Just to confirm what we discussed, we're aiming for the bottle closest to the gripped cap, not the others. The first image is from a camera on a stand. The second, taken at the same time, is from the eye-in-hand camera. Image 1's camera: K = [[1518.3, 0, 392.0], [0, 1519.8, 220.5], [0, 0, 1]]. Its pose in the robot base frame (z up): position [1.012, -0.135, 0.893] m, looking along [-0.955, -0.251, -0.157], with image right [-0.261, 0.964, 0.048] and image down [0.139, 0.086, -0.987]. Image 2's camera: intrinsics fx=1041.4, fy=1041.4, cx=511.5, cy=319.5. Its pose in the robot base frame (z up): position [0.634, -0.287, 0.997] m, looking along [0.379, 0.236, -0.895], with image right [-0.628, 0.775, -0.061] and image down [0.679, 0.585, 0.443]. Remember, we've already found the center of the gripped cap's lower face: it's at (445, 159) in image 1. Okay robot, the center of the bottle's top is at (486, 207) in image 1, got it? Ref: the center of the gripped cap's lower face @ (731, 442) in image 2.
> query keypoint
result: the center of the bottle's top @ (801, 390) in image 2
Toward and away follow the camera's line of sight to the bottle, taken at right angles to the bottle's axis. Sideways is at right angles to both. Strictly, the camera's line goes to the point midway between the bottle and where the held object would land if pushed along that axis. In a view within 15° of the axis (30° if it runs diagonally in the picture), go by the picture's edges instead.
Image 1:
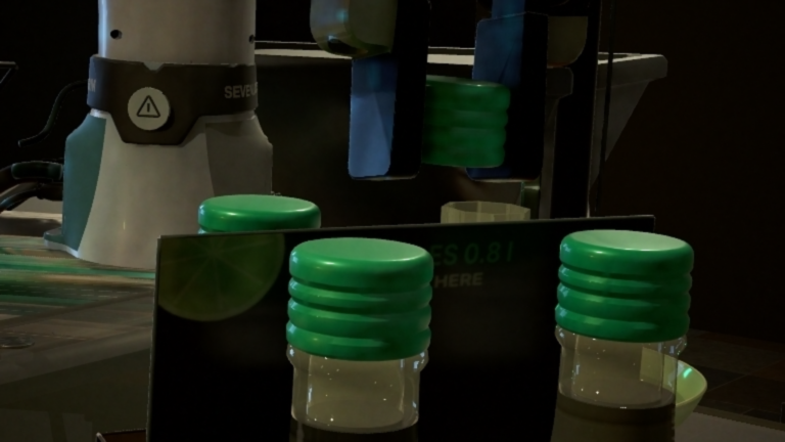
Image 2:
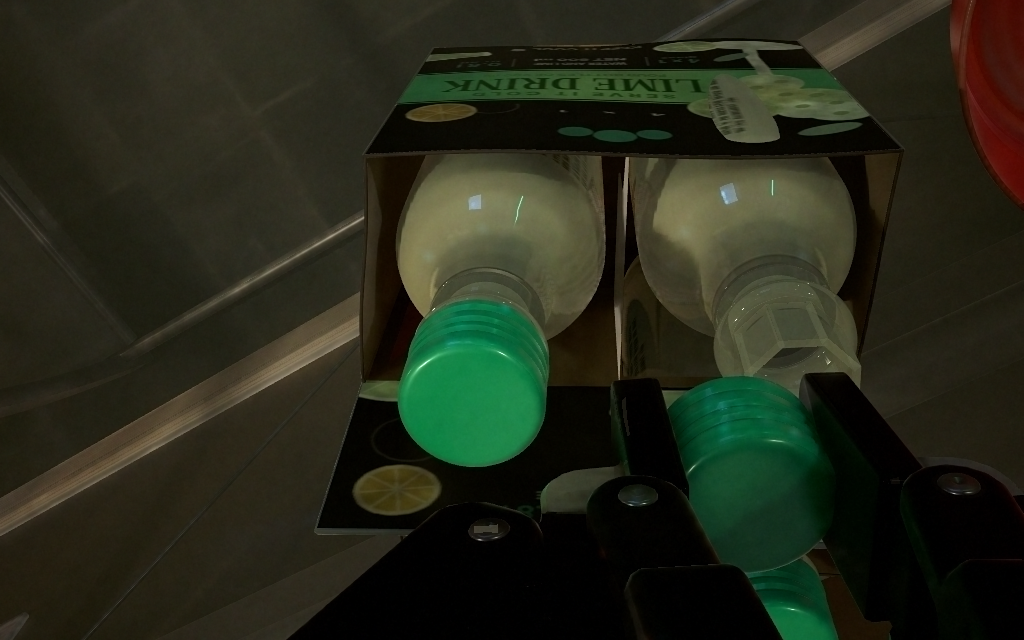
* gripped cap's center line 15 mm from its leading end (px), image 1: (452, 91)
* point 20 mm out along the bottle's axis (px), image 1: (491, 119)
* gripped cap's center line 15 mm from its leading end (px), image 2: (749, 499)
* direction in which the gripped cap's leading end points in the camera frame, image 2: [0.01, -0.45, 0.89]
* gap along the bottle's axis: 11.4 mm
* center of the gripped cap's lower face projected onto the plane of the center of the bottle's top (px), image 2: (723, 405)
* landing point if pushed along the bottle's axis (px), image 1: (442, 211)
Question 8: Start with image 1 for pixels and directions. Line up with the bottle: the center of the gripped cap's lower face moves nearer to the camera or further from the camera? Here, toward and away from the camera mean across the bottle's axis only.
further
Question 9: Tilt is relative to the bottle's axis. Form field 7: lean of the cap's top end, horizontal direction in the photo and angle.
Right, 2.7°
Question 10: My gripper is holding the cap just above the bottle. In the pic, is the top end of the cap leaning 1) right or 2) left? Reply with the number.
1
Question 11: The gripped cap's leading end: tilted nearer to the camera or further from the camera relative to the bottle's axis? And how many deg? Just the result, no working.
nearer, 0.7°
